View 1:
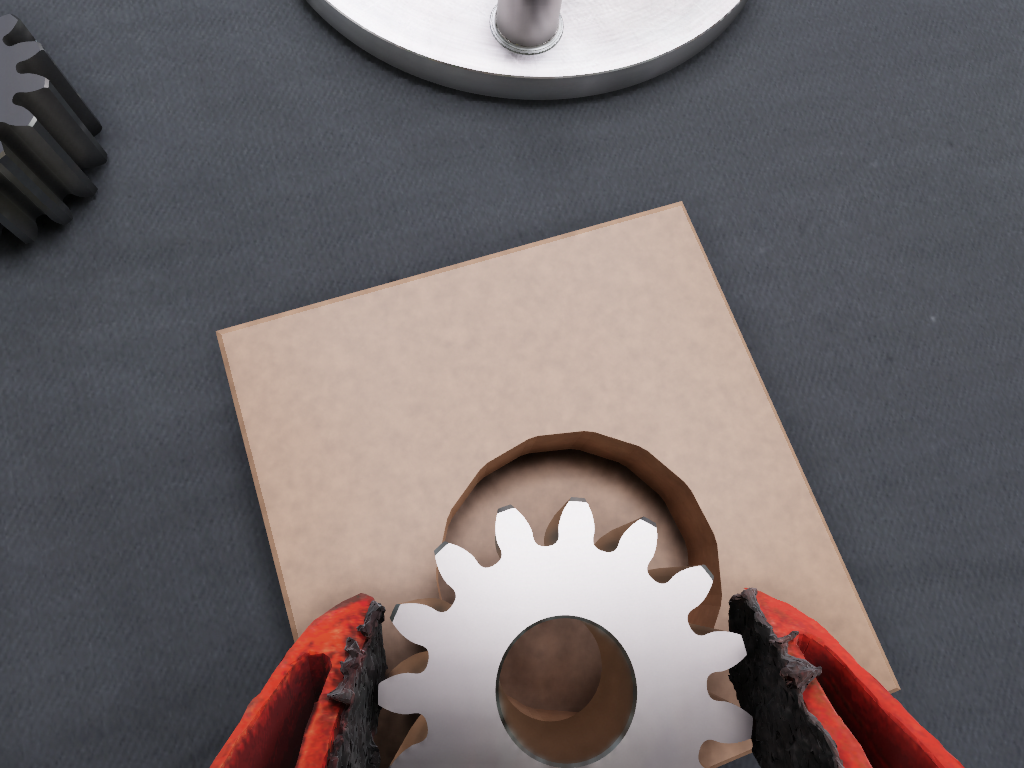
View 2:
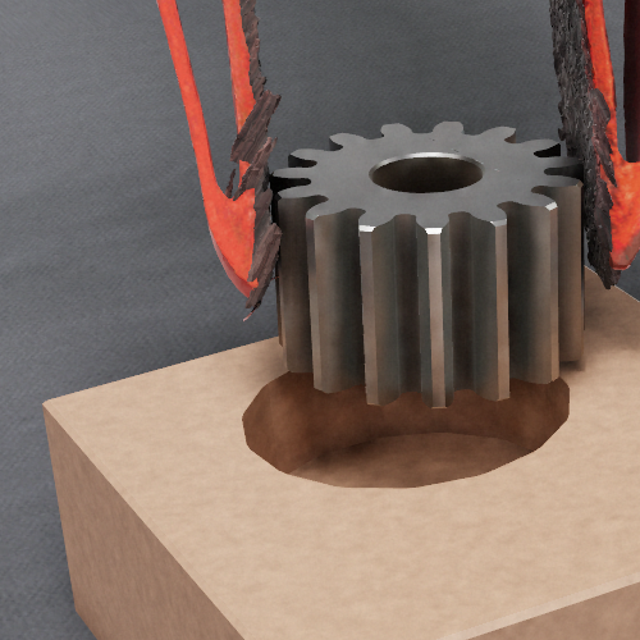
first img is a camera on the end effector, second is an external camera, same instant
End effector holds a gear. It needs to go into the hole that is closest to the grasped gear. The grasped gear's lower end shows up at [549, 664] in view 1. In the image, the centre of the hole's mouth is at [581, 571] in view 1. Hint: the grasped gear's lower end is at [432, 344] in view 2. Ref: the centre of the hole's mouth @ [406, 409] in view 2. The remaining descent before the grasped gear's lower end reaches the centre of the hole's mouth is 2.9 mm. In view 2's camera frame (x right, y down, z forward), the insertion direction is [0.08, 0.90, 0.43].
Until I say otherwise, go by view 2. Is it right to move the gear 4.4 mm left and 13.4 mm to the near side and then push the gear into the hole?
Not yet. Swing the gear's tail end 3° left, pivoting on its leading end. Then make that move, and slide it straight in.
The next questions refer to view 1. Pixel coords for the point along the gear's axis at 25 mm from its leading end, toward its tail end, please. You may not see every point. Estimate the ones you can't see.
[566, 689]
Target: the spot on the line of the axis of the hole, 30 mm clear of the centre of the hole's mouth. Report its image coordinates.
[625, 564]
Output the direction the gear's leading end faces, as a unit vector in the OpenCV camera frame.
[-0.02, 0.26, 0.96]
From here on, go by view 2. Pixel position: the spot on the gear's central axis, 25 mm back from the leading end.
[427, 174]
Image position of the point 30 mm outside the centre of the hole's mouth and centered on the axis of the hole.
[386, 202]
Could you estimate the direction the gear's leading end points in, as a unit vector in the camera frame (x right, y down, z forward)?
[0.03, 0.91, 0.41]
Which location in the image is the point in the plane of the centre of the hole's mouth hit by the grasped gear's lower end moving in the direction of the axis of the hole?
[434, 363]
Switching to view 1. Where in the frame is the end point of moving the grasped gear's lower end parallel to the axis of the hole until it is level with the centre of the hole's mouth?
[546, 662]
